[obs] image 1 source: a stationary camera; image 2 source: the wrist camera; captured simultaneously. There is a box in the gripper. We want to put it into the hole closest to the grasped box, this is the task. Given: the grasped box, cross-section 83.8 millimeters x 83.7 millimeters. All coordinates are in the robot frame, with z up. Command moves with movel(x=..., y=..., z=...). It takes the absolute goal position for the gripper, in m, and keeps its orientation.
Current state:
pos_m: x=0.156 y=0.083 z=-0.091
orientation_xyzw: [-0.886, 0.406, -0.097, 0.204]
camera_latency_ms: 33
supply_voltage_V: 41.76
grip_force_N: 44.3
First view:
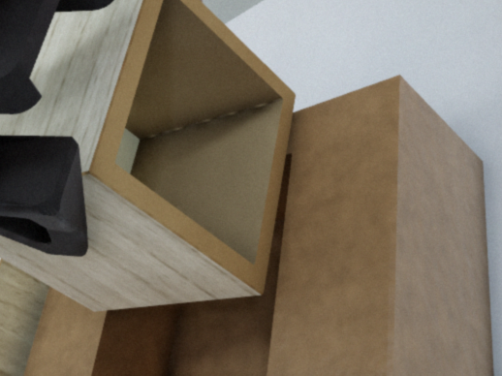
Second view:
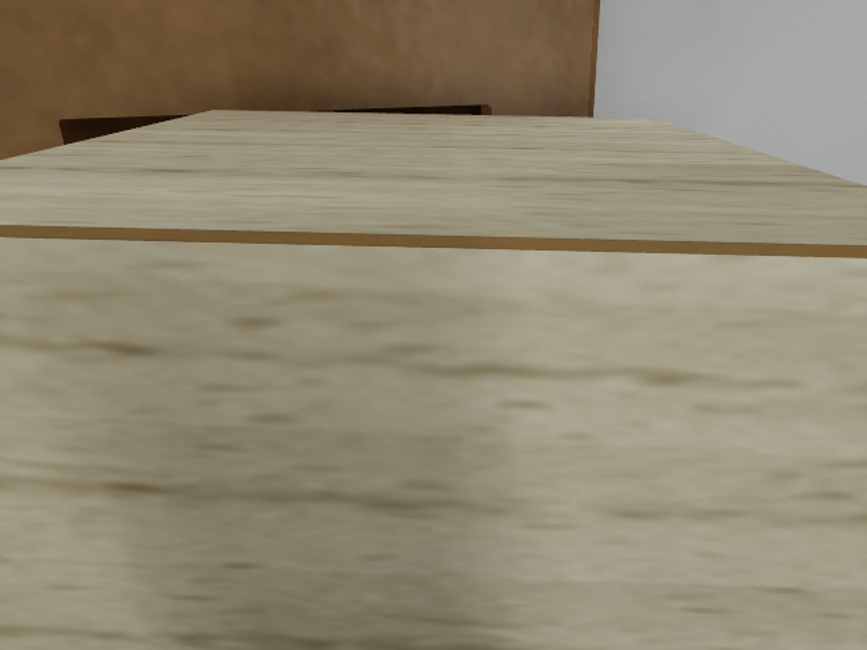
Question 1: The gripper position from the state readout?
x=0.156 y=0.083 z=-0.091
